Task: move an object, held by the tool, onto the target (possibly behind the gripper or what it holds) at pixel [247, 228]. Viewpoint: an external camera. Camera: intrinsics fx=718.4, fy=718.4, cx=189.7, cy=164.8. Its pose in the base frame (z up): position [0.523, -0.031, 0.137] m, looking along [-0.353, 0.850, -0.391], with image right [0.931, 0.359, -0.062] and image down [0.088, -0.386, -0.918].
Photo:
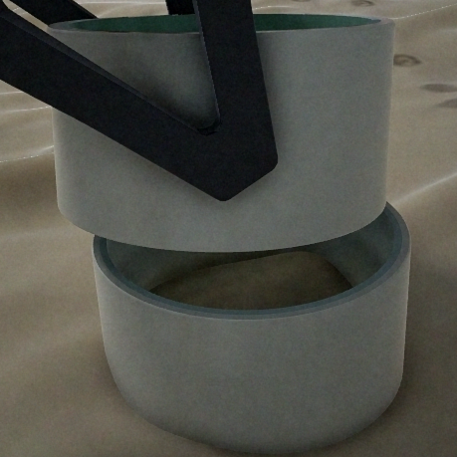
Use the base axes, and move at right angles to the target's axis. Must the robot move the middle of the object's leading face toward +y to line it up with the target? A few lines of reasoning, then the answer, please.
Move to the right ≈ 7.1 mm, along [0.95, 0.32, 0.00]
Move away from the viewer ≈ -4.0 mm, along [-0.32, 0.95, 0.00]
y: 7.1 × 0.32 + -4.0 × 0.95 = -1.5 mm
Answer: no
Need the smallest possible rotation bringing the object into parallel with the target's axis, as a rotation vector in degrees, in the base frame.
[9, 1, 0]
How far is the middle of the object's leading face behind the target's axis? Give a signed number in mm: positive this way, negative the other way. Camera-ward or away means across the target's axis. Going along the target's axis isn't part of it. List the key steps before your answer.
Leading end at [220, 194], target at [247, 228]
Gap along the axis ≈ 8.6 mm
Pushed straight on, it lands at [221, 222]
Its miss has a component of 6.8 px away from the viewer
Scale that way ≈ 1.73 px/mm
Offset = 6.8 / 1.73 = 3.9 mm
Answer: +3.9
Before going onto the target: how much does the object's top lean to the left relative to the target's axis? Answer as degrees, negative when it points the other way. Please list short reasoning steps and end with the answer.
Leading end at [220, 194]
10 mm back along its center line: [219, 158]
If it were straight, that would be at [218, 160]
The difference has a component of 1.4 px to the right
At about 3.76 px/mm, that's 1.4 / 3.76 = 0.4 mm
Its top leans asin(0.4 / 10) = 2° that way, so its leading end points to the left
Answer: -2
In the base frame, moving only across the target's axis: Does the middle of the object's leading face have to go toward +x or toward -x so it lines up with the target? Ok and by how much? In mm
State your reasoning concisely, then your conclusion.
Move to the right ≈ 7.1 mm, along [0.95, 0.32, 0.00]
Move away from the viewer ≈ -4.0 mm, along [-0.32, 0.95, 0.00]
x: 7.1 × 0.95 + -4.0 × -0.32 = 8.0 mm
Answer: 8.0 mm +x
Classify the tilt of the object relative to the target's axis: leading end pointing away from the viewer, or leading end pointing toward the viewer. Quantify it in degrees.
9° toward
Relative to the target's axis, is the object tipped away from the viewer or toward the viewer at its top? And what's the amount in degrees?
9° away
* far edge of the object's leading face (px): [220, 156]
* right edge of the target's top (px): [408, 222]
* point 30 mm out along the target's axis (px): [244, 123]
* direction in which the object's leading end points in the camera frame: [0.02, 0.97, 0.25]
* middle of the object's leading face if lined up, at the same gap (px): [246, 199]
